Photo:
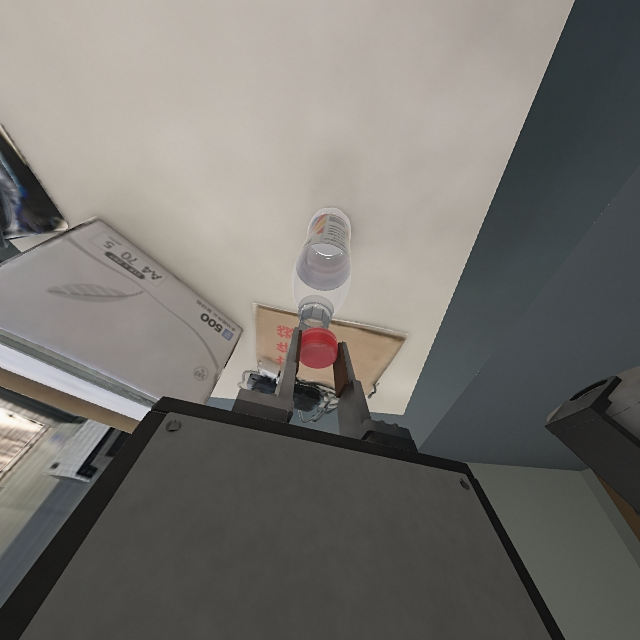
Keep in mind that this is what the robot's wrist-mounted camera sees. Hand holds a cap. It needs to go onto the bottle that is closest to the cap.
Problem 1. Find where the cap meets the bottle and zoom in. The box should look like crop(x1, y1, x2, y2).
crop(290, 290, 390, 390)
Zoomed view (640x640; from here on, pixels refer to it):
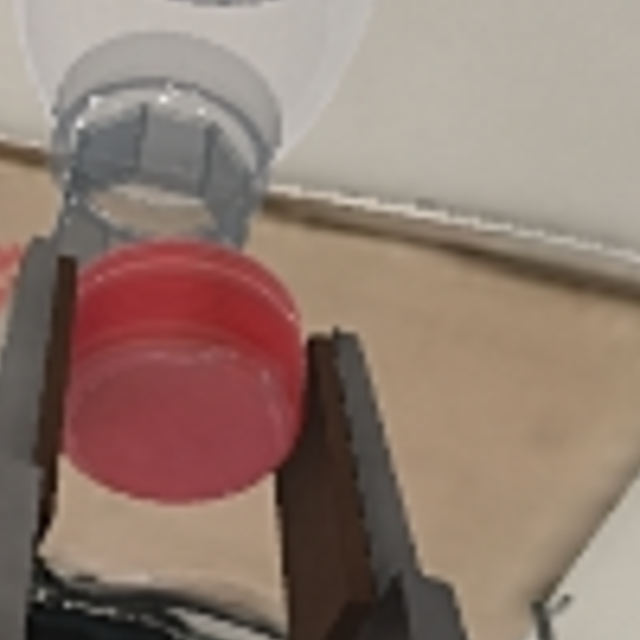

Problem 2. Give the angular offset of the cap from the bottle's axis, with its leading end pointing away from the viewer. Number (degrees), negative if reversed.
5

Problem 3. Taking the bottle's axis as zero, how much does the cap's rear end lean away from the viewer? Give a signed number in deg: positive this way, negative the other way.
-5

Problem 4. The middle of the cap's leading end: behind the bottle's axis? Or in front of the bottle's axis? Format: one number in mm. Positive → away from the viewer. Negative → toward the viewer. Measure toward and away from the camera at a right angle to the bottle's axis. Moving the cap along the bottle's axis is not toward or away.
2

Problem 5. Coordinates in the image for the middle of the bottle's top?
(146, 246)

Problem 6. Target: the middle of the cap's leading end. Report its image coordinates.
(180, 327)

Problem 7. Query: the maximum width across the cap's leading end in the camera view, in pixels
243 px

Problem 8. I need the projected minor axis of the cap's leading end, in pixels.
173 px

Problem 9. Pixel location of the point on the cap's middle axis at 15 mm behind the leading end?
(173, 413)

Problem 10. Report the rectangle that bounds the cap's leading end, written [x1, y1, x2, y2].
[58, 235, 301, 409]

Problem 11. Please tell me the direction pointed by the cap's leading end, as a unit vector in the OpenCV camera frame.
[0.05, -0.63, 0.77]

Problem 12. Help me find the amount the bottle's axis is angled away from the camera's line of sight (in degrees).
47 degrees

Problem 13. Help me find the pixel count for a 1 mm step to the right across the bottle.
7.4

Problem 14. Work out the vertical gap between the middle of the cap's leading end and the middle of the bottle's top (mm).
11 mm

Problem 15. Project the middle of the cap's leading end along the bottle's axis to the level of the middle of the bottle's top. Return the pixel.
(188, 264)

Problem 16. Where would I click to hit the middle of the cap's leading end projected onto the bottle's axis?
(135, 308)
